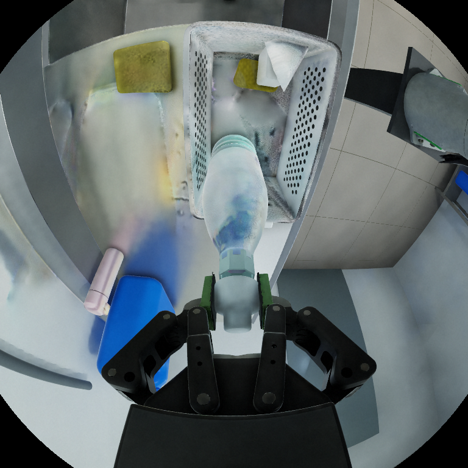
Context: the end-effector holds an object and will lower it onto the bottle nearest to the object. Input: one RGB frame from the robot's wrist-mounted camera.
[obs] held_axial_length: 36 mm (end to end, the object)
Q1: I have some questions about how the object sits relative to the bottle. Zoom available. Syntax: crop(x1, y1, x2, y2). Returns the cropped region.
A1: crop(180, 250, 280, 350)
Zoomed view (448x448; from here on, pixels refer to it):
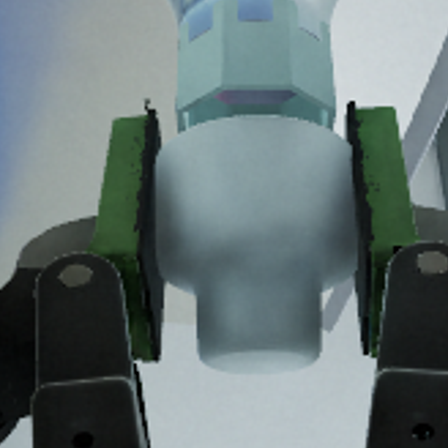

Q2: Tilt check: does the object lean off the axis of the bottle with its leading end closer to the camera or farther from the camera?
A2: Closer

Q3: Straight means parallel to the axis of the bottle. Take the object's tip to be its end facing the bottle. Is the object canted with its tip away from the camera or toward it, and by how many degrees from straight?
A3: Tip toward the camera, 2.8°

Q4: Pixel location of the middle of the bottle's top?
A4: (255, 128)

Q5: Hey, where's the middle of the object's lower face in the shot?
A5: (255, 161)

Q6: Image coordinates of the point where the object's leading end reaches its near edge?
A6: (254, 110)

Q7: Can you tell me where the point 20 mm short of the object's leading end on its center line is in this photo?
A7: (257, 269)

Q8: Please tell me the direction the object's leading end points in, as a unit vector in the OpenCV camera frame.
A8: [-0.01, -0.74, 0.67]

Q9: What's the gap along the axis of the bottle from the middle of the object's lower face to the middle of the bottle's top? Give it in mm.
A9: 5.4 mm

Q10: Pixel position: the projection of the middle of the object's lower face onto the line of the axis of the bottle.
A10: (256, 155)

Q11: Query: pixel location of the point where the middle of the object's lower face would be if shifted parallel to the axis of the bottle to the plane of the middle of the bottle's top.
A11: (255, 134)

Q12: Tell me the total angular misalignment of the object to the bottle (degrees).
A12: 2.8
